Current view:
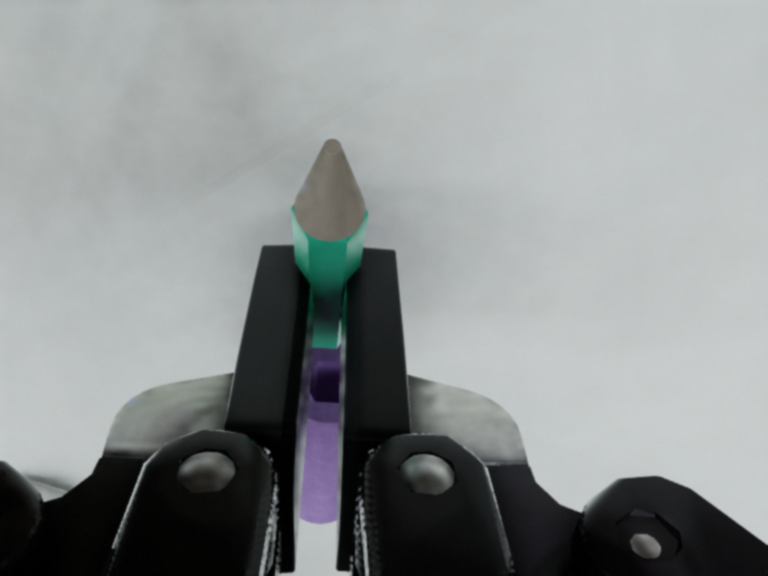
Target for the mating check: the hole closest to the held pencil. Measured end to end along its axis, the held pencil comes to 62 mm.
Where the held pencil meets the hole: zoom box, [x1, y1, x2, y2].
[130, 150, 480, 500]
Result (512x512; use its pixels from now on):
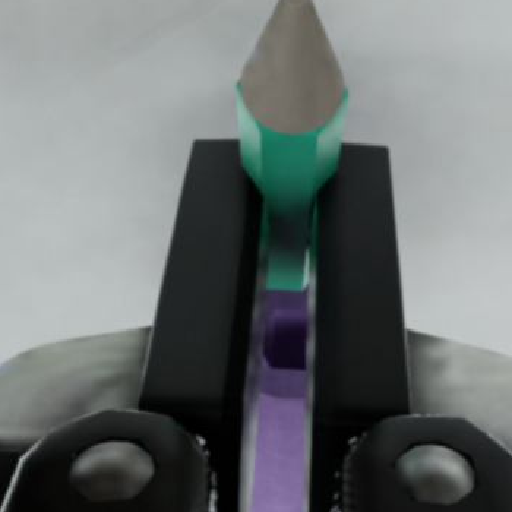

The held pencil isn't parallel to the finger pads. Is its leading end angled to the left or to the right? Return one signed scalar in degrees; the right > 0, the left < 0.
0

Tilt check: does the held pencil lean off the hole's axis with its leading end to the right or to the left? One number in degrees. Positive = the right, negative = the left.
0

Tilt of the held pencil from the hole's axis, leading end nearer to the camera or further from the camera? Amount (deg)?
further, 19°

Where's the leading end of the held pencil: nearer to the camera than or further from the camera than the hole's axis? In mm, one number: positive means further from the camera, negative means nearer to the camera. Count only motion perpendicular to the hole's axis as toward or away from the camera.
4.1
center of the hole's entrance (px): (292, 339)
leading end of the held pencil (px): (285, 259)
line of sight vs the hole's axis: 30°
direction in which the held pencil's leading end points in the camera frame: [-0.08, 0.31, 0.95]
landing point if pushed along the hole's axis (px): (282, 308)
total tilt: 19°
